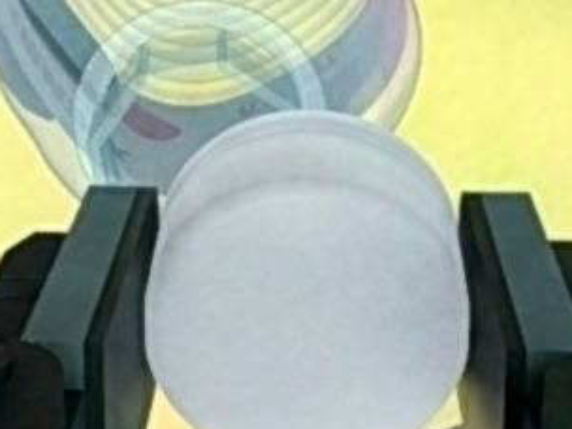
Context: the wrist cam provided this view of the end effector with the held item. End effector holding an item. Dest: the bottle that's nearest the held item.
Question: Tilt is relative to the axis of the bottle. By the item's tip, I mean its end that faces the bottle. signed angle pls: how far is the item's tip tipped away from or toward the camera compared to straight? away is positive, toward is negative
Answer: -5.7°

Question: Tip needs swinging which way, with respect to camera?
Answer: Away from the camera.

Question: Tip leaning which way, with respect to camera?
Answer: Toward the camera.

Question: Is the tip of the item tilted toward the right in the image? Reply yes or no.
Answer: yes

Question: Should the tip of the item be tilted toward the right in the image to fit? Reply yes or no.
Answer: no

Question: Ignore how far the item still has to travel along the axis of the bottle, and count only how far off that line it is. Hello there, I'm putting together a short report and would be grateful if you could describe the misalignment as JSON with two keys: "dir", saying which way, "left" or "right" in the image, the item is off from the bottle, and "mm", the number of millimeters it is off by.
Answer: {"dir": "right", "mm": 12}

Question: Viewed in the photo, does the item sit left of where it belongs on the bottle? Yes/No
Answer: No

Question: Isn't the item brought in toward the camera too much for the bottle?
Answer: No

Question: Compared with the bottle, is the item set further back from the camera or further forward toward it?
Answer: Further back
